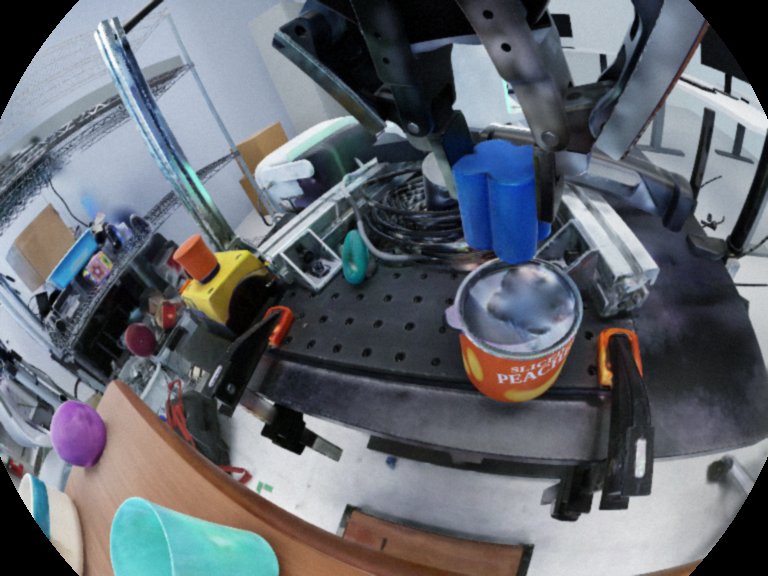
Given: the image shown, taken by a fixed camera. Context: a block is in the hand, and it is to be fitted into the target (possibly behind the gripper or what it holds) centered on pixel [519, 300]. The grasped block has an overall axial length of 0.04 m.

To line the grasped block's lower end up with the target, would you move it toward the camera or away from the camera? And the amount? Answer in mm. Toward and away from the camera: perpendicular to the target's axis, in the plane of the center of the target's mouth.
Toward, 23.0 mm
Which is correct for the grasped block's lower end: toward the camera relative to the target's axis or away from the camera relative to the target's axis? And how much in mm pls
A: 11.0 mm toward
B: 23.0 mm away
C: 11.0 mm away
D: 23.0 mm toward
B
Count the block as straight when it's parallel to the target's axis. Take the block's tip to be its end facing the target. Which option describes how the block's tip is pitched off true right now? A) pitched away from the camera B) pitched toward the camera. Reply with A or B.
A
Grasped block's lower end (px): x=508, y=232
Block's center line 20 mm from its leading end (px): x=506, y=198
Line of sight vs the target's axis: 39.5°
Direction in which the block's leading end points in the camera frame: [0.31, 0.64, 0.70]
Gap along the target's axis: 22.6 mm
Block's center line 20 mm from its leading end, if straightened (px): x=507, y=197
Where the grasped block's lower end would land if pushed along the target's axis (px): x=508, y=266
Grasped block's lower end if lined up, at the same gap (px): x=521, y=266
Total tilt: 2.0°
